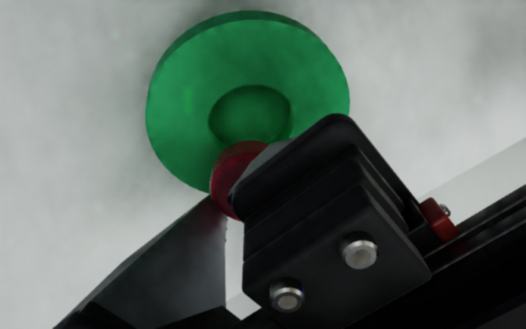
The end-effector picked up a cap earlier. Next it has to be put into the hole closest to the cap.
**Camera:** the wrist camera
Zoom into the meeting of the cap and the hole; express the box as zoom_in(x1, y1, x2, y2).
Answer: zoom_in(120, 0, 350, 230)
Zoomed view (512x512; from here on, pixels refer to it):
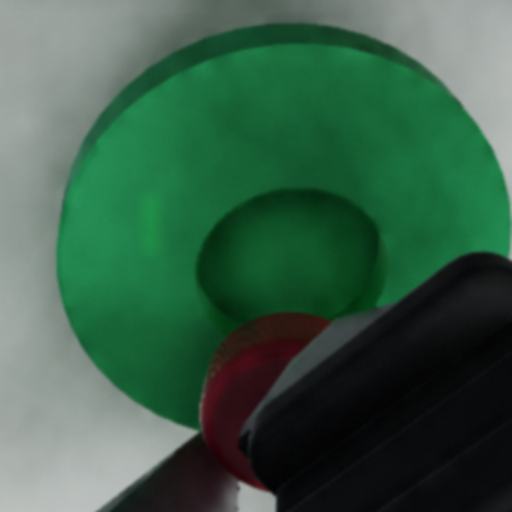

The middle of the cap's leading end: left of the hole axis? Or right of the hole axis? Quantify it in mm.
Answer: 4.8 mm left

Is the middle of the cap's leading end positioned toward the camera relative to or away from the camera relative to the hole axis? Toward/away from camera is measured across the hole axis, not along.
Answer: away

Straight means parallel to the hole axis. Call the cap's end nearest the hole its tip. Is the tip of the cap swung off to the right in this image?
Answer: Yes.

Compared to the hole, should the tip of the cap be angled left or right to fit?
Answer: Left.

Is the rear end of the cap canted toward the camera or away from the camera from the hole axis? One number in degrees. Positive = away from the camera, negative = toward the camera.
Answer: -13

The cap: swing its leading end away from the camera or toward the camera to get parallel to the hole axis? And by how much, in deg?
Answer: 13° toward
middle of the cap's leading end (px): (291, 390)
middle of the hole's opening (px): (292, 276)
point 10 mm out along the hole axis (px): (301, 309)
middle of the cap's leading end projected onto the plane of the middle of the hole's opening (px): (285, 364)
